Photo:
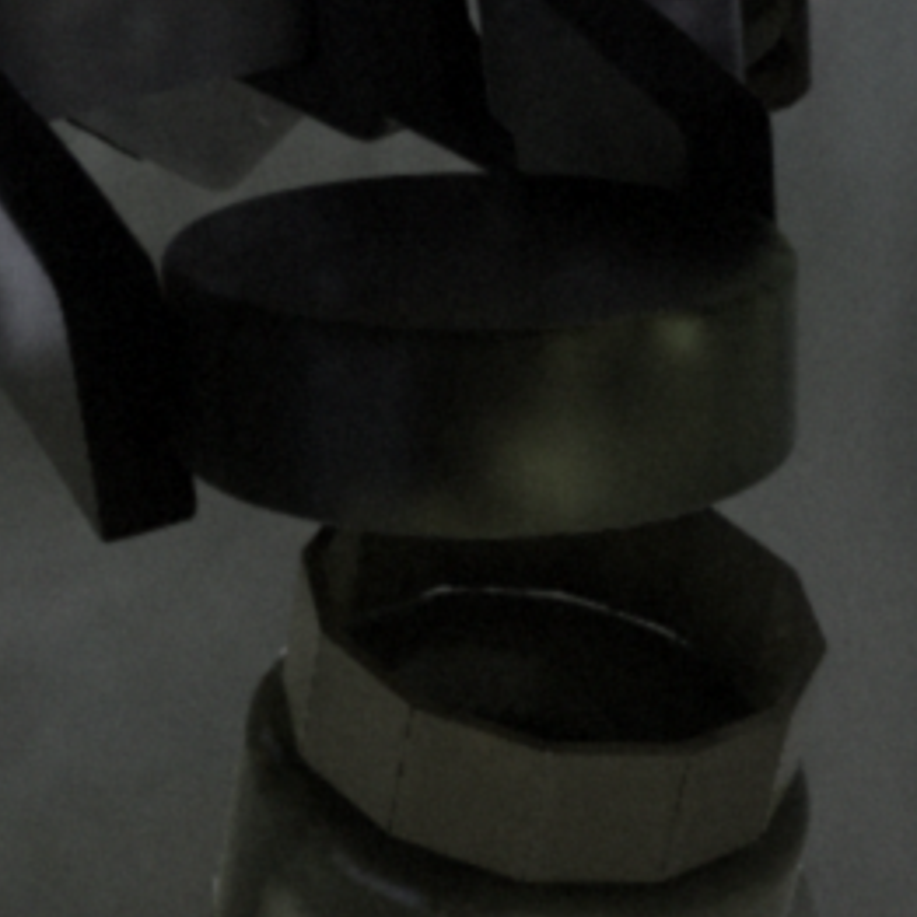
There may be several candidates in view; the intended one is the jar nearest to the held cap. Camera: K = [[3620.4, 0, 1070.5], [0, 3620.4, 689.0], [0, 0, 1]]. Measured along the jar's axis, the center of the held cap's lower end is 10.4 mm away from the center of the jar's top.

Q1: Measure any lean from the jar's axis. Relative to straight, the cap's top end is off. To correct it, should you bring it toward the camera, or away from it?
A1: toward
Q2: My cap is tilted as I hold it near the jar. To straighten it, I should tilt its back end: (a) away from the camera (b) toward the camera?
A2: b
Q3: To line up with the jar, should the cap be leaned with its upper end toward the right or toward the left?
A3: Its upper end should be leaned toward the right.
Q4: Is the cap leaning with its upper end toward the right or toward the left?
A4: Its upper end is leaning toward the left.
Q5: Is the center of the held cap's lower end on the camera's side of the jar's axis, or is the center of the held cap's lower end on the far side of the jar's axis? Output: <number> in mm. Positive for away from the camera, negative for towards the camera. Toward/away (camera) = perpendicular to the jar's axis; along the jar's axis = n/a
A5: 3
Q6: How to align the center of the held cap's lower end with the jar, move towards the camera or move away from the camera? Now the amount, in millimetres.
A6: 3 mm towards
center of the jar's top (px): [568, 599]
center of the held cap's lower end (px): [489, 438]
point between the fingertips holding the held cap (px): [460, 332]
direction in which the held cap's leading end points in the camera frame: [-0.04, 0.93, 0.38]
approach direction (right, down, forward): [-0.24, 0.80, 0.54]
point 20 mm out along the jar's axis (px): [617, 366]
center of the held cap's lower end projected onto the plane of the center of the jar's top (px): [466, 557]
